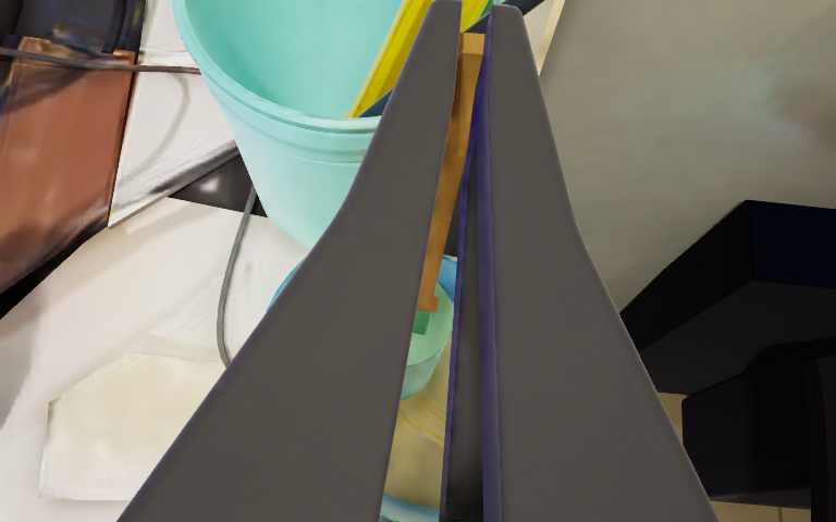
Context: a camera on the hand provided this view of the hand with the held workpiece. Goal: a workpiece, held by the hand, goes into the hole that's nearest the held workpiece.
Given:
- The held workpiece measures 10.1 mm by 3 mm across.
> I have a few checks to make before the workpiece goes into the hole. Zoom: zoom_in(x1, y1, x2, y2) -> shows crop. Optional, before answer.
zoom_in(330, 220, 490, 380)
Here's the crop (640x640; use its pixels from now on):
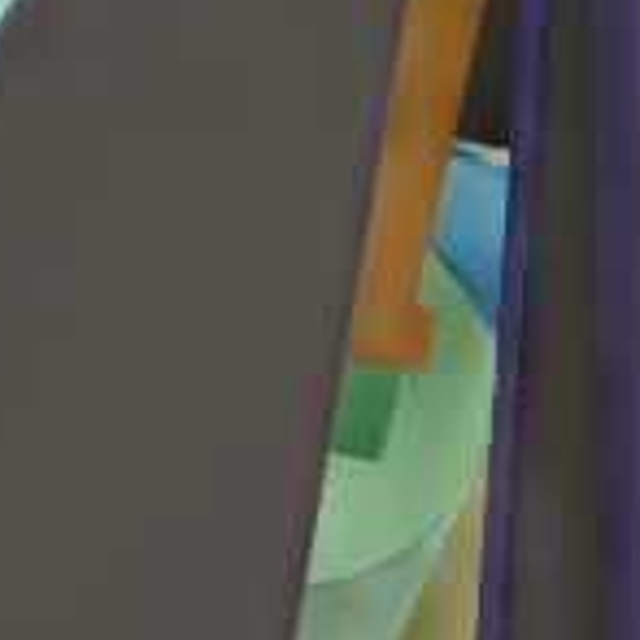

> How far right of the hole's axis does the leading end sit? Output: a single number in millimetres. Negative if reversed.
4

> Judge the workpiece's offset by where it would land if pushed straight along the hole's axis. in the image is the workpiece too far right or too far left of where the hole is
too far right

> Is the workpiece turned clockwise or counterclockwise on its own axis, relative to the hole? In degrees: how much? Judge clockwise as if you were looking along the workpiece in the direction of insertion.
Counterclockwise, 9°

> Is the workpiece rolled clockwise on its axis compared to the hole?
No

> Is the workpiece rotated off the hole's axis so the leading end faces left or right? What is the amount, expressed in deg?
Right, 1°

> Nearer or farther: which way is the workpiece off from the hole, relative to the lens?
Farther

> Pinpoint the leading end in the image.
[356, 343]

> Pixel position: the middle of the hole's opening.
[289, 385]

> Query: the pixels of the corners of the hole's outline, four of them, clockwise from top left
[195, 306], [409, 355], [385, 465], [168, 415]

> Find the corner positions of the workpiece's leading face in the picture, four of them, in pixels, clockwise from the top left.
[282, 316], [433, 326], [431, 370], [279, 359]

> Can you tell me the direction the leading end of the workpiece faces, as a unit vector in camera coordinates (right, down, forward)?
[-0.05, 0.34, 0.94]

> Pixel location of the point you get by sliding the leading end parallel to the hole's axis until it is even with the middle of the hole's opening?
[350, 368]
